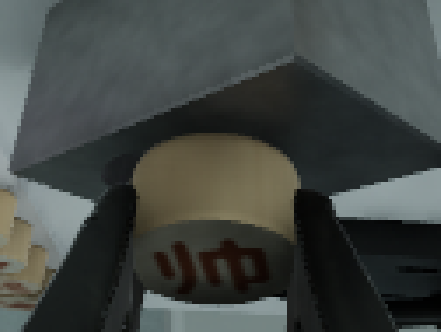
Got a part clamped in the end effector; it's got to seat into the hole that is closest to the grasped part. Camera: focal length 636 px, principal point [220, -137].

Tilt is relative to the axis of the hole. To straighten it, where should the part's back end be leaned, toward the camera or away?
It should be leaned away from the camera.
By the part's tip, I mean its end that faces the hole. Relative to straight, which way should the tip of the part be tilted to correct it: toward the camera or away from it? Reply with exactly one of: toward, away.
toward
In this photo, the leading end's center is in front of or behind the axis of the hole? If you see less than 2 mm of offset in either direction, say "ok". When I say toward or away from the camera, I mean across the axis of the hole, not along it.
in front
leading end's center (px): [215, 177]
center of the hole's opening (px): [187, 180]
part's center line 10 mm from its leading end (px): [214, 247]
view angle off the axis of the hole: 71.3°
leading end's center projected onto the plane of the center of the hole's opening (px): [216, 149]
